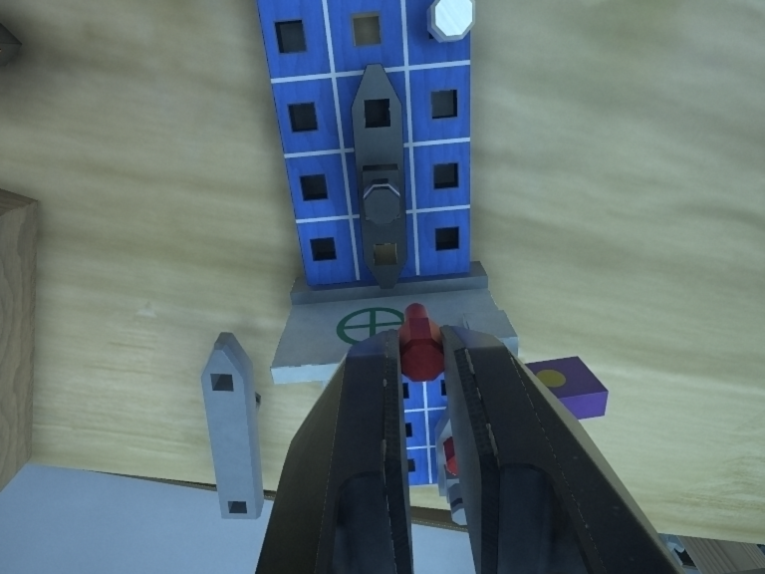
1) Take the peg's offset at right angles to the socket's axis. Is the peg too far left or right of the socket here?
right
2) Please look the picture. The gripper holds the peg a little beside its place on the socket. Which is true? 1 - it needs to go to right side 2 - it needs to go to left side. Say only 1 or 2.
2
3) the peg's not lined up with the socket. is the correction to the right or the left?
to the left
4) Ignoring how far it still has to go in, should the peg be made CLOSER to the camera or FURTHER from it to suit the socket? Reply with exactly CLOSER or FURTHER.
CLOSER
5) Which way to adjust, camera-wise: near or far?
Near.
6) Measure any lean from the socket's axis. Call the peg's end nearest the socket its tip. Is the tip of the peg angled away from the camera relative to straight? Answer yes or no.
yes
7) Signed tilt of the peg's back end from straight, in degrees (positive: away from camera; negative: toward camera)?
-4°
